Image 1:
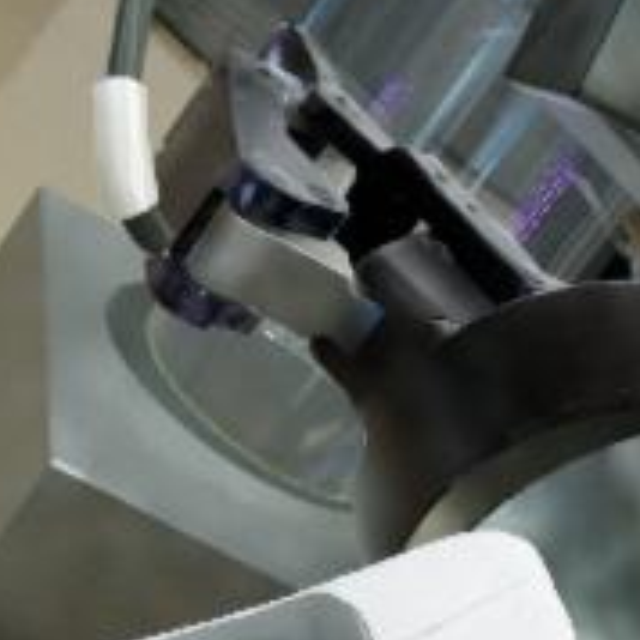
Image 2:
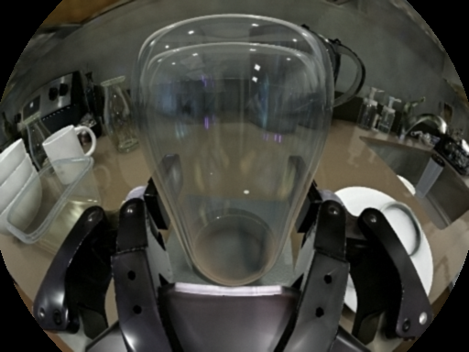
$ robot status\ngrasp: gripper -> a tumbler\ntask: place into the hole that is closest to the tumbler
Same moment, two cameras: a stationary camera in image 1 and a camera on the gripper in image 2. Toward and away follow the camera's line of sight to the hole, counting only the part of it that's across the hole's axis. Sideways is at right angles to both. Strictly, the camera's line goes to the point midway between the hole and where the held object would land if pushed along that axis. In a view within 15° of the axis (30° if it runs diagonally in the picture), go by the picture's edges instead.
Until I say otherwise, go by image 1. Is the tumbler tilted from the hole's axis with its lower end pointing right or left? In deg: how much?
0°
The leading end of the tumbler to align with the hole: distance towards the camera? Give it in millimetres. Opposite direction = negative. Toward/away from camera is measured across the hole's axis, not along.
-3
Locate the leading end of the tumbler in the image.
(273, 402)
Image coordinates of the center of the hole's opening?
(250, 393)
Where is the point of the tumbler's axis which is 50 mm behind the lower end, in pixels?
(410, 216)
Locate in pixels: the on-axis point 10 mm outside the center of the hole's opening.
(277, 357)
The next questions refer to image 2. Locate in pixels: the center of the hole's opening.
(229, 242)
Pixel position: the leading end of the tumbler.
(233, 246)
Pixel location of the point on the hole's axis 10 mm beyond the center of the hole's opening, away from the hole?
(229, 236)
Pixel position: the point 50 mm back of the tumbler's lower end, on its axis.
(233, 202)
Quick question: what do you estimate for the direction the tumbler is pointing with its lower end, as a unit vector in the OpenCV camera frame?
[0.00, 0.78, 0.63]
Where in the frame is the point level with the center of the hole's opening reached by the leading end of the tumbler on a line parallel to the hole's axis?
(233, 247)
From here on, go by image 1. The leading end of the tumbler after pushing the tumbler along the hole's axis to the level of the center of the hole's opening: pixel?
(267, 410)
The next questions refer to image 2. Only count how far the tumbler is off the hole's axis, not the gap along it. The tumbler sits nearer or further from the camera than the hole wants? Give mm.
Nearer, 5 mm.
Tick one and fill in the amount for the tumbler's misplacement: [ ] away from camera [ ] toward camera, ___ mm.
Toward camera, 5 mm
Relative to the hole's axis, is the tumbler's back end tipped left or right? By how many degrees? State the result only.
Left, 1°
